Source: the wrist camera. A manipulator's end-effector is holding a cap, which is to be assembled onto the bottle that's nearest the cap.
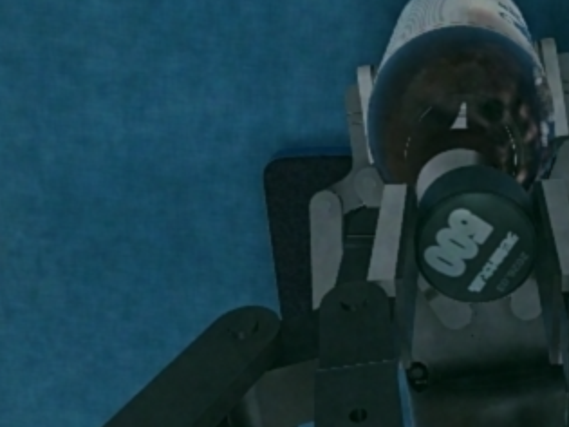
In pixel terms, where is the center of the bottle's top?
(460, 190)
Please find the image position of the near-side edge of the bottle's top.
(459, 148)
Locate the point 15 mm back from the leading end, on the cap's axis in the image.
(476, 248)
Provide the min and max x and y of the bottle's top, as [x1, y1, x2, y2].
[416, 148, 505, 230]
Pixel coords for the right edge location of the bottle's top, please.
(505, 190)
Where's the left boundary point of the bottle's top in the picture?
(415, 191)
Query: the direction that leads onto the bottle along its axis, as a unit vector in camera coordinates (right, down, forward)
[0.00, -0.33, 0.94]
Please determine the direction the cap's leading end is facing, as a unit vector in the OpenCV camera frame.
[0.00, -0.33, 0.95]
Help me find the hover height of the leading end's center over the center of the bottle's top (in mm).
23.2 mm
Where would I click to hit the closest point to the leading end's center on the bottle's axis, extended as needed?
(460, 229)
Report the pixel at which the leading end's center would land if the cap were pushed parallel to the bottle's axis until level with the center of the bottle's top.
(473, 181)
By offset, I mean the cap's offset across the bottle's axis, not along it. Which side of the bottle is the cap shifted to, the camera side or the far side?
The camera side, 2.8 mm.
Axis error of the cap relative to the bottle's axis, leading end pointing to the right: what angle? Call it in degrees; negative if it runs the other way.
0
